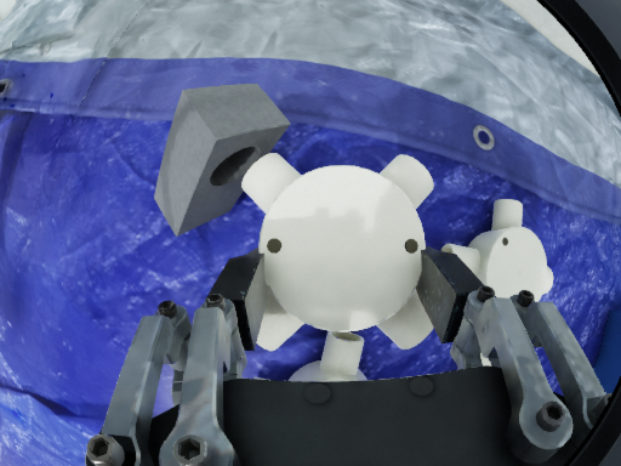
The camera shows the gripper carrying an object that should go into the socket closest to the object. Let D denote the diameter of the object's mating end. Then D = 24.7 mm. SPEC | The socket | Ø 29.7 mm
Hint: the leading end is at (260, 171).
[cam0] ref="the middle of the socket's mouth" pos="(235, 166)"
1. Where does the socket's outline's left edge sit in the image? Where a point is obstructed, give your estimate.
(211, 184)

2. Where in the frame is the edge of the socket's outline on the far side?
(242, 174)

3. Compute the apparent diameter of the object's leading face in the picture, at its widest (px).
50

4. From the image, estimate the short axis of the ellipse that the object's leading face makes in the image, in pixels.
19

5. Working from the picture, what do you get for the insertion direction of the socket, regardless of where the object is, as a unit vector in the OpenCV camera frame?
[-0.59, -0.81, 0.05]

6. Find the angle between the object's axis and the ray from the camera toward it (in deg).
67

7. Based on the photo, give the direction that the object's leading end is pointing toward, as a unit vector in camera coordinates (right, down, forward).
[-0.70, -0.70, 0.12]

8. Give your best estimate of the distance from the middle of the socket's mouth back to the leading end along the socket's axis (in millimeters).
9.4

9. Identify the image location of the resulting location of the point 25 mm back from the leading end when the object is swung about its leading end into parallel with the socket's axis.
(289, 211)

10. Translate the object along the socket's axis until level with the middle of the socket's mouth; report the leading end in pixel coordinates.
(249, 157)

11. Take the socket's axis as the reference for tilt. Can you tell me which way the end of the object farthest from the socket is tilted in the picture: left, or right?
Right

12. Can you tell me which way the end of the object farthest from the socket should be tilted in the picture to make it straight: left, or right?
Left

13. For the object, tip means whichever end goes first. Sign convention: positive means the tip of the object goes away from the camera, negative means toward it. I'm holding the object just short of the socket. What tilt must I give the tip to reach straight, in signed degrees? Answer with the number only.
-5

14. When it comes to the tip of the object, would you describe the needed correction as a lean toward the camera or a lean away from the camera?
Toward

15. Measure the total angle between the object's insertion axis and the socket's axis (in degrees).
10
